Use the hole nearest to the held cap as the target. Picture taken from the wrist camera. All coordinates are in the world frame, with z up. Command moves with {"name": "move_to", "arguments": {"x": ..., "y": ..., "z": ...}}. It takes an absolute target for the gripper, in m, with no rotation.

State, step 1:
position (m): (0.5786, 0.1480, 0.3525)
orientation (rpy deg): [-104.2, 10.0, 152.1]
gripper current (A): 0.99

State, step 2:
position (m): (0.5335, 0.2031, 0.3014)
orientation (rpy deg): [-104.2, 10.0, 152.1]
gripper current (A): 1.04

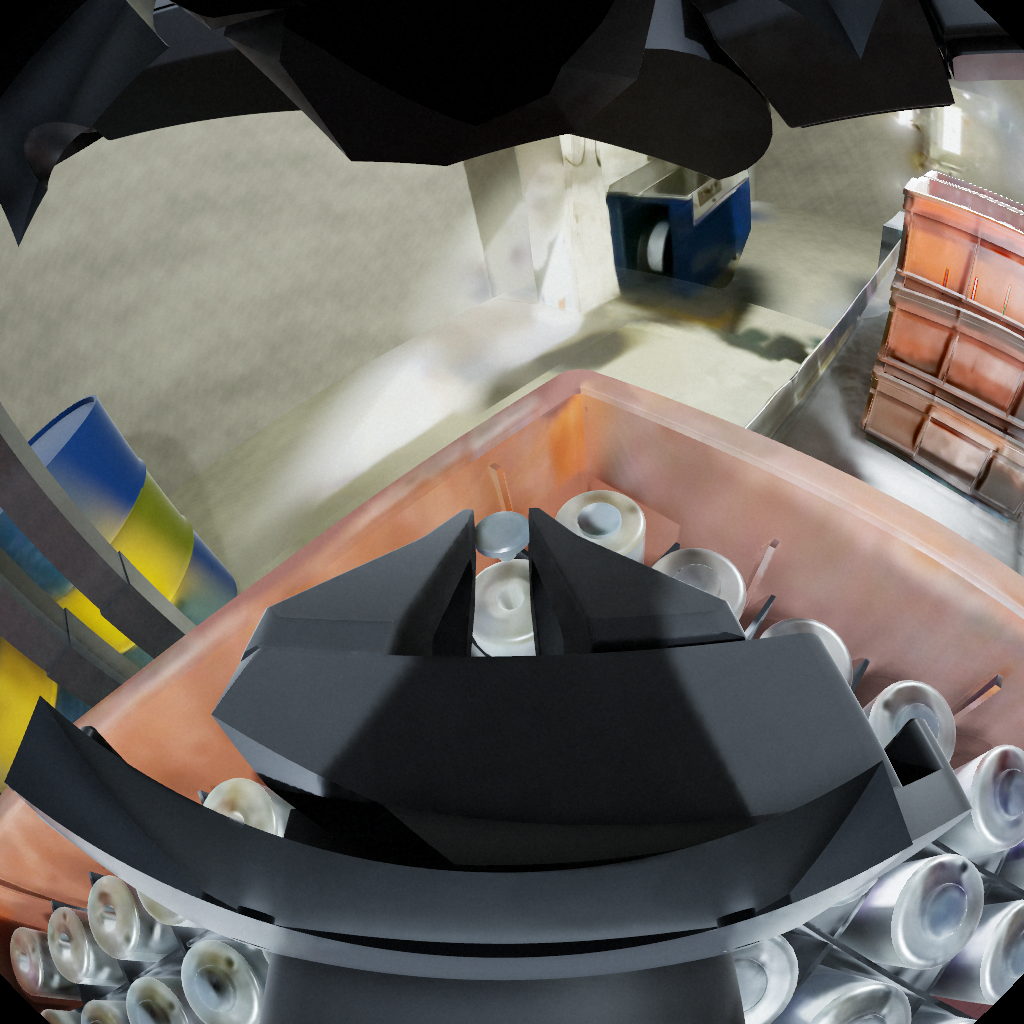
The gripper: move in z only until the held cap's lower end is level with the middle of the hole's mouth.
{"name": "move_to", "arguments": {"x": 0.5335, "y": 0.2031, "z": 0.2758}}
